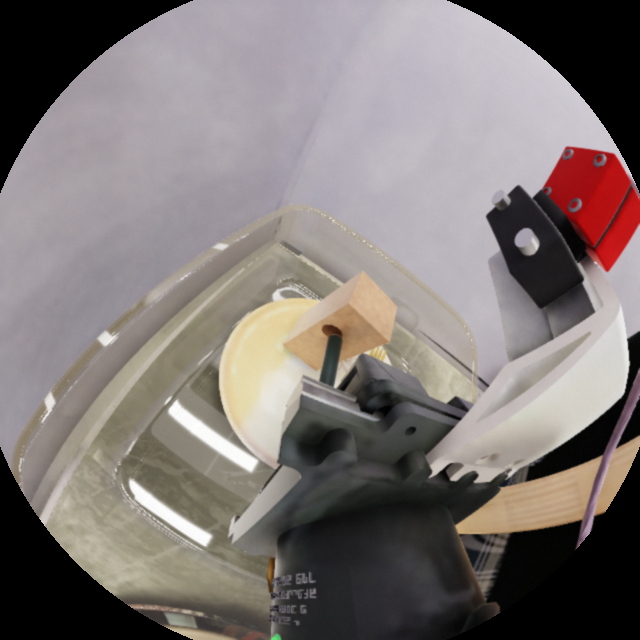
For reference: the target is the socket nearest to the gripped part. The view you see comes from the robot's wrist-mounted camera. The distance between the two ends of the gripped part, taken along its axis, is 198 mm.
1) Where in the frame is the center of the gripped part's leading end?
(335, 336)

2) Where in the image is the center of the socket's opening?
(332, 332)

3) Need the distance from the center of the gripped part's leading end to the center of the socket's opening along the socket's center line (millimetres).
2.3

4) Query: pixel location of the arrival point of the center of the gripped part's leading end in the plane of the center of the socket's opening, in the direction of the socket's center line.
(336, 335)

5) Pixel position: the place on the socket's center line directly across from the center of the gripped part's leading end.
(331, 334)

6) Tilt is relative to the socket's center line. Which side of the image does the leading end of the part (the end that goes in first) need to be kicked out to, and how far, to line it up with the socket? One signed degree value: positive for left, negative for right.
-9°

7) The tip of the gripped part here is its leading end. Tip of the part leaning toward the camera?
No

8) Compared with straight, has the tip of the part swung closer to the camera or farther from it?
farther

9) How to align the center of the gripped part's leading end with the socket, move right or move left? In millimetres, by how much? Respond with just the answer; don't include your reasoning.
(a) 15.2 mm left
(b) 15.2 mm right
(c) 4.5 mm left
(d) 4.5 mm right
c

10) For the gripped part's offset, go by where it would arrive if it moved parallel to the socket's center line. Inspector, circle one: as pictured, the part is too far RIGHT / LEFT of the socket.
Right

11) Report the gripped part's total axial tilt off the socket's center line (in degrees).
10
